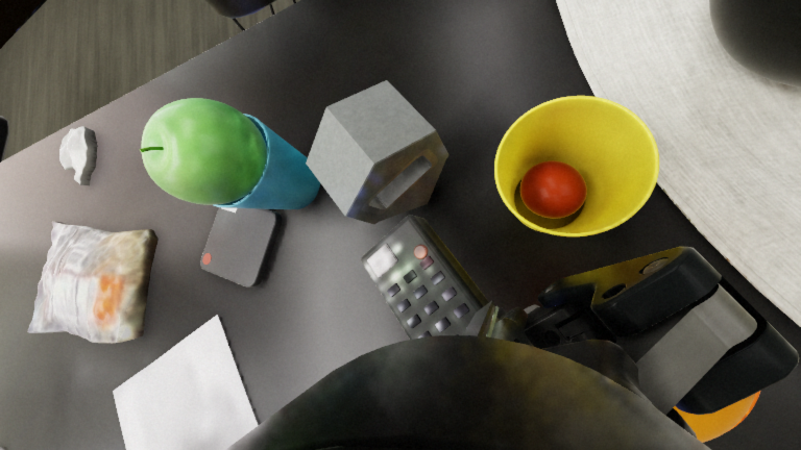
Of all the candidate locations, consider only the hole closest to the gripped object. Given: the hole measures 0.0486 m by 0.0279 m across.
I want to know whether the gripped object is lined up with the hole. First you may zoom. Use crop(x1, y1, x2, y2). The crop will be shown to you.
crop(270, 100, 550, 380)
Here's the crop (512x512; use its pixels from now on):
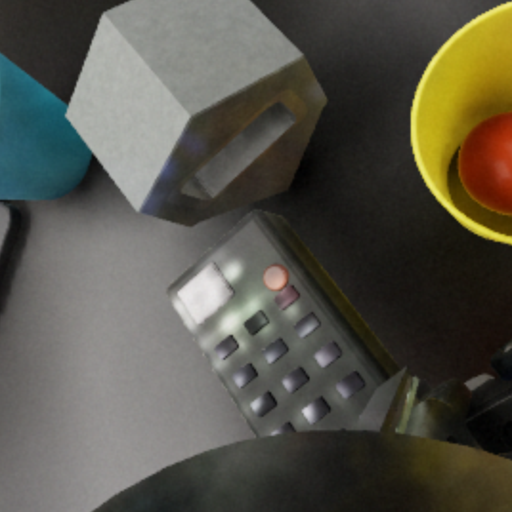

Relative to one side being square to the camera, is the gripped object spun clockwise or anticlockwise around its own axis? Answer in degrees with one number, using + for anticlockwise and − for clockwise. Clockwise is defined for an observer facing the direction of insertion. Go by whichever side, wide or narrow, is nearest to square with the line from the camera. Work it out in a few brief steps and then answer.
Across its leading end, its midline runs from [179, 289] to [268, 209]
Square to the camera, that would run from [170, 286] to [274, 215]
So it's rolled about 19° anticlockwise
Final answer: 19

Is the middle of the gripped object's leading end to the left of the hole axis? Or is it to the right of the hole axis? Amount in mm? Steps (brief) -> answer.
Leading end at [222, 250], hole at [240, 153]
Gap along the axis ≈ 25.3 mm
Pushed straight in, it lands at [181, 198]
Its miss has a component of 73.7 px to the left
Scale that way ≈ 2.73 px/mm
Offset = 73.7 / 2.73 = 27.0 mm
Final answer: Left, 27.0 mm

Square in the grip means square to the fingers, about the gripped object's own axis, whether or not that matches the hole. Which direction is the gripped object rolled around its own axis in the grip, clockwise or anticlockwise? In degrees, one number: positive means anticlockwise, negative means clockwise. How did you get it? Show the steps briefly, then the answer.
Across its leading end, its midline runs from [179, 289] to [268, 209]
Square in the fingers, that would run from [174, 288] to [272, 212]
So it's rolled about 10° anticlockwise
Final answer: 10

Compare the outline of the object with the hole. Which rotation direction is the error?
Counterclockwise

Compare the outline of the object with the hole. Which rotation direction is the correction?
Clockwise

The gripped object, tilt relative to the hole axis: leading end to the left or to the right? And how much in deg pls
Right, 3 deg

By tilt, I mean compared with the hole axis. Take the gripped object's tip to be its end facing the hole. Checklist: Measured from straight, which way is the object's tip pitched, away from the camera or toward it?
The tip is pitched 6° away from the camera.

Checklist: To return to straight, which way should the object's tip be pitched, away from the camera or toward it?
The tip should be pitched 6° toward the camera.

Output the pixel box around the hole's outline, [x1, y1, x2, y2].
[180, 102, 295, 199]

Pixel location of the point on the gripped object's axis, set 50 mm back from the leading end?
[306, 371]
